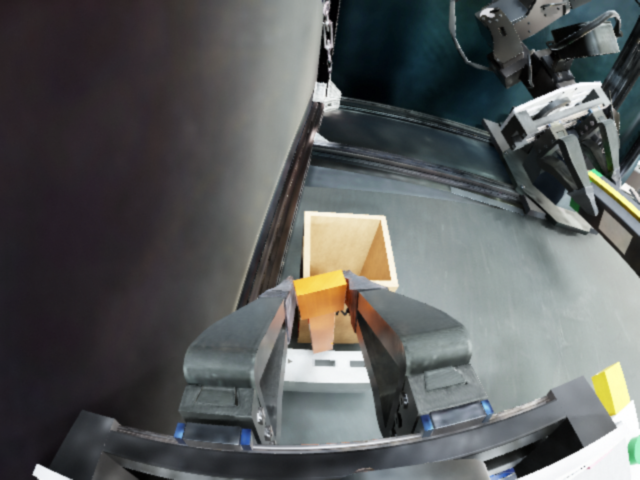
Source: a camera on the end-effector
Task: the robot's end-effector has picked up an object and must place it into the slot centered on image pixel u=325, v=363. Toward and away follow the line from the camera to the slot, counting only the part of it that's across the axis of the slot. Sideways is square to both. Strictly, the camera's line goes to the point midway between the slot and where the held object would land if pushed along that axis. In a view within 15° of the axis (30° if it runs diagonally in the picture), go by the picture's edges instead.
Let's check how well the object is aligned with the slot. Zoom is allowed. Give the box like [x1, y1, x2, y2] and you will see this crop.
[270, 280, 370, 380]
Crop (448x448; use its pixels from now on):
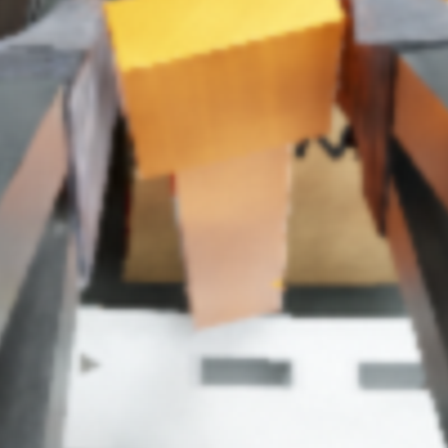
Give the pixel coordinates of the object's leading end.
[235, 309]
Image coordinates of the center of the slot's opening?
[246, 372]
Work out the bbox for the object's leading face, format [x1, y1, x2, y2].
[189, 287, 282, 331]
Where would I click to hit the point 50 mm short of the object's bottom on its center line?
[230, 188]
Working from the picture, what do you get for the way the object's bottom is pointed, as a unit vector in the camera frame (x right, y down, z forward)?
[0.02, 0.62, 0.78]
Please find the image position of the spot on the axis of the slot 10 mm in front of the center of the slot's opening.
[254, 356]
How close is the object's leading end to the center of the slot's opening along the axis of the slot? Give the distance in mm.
Hard to tell at this size: about 0 to 13 mm. A closer look would settle it.
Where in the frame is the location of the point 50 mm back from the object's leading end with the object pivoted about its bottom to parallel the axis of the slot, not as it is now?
[276, 194]
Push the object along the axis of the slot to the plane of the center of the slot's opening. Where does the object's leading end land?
[233, 316]
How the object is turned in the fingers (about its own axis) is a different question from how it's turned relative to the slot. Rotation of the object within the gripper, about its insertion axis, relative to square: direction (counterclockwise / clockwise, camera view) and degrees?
counterclockwise, 12°
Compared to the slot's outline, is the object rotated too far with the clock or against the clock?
against
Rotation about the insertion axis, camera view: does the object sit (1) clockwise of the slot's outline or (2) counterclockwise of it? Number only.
2
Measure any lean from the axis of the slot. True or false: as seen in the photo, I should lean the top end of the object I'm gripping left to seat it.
False
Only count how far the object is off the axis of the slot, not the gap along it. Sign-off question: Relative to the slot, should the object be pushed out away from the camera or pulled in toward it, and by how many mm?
In toward the camera, 8.0 mm
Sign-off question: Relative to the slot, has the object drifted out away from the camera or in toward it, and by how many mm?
Out away from the camera, 8.0 mm
